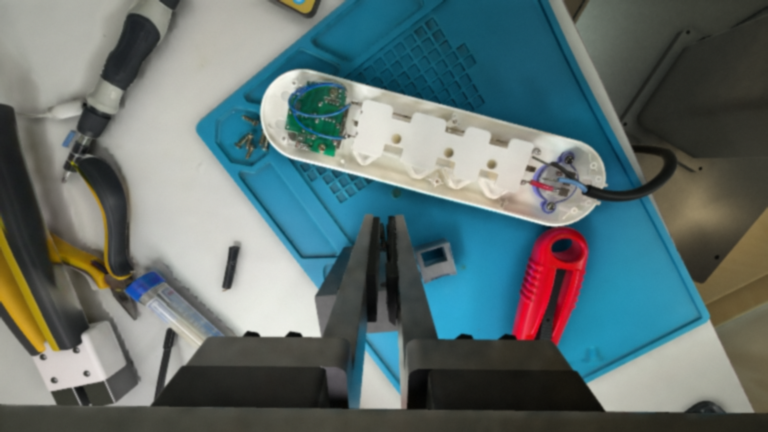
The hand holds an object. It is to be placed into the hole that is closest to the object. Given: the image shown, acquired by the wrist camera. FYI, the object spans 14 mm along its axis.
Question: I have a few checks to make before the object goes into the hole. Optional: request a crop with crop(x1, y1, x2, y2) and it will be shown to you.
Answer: crop(340, 190, 460, 310)
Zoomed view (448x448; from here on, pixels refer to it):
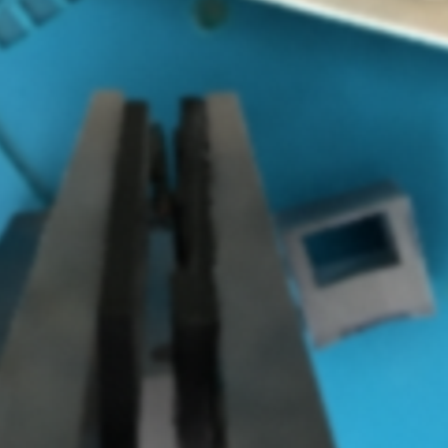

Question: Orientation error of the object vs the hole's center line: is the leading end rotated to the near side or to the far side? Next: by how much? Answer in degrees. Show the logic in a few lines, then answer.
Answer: Leading end at [165, 230]
10 mm back along its center line: [157, 154]
If it were straight, that would be at [156, 154]
The difference has a component of 0.0 px to the far side
At about 1.94 px/mm, that's 0.0 / 1.94 = 0.0 mm
Its tail end leans asin(0.0 / 10) = 0° that way
Answer: 0°

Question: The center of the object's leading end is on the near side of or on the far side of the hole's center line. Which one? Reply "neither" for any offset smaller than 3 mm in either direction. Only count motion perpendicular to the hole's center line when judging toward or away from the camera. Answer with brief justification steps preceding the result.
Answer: Leading end at [165, 230], hole at [176, 352]
Gap along the axis ≈ 15.8 mm
Pushed straight in, it lands at [178, 345]
Its miss has a component of 6.4 px to the far side
Scale that way ≈ 3.32 px/mm
Offset = 6.4 / 3.32 = 1.9 mm
Answer: neither

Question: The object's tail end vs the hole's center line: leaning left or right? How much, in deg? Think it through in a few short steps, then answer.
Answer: Leading end at [165, 230]
10 mm back along its center line: [157, 154]
If it were straight, that would be at [156, 154]
The difference has a component of 0.3 px right
At about 7.96 px/mm, that's 0.3 / 7.96 = 0.0 mm
Its tail end leans asin(0.0 / 10) = 0° that way
Answer: 0°
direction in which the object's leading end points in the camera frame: [0.11, 0.98, 0.19]
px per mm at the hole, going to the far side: 3.4
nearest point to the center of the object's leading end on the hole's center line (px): [162, 235]
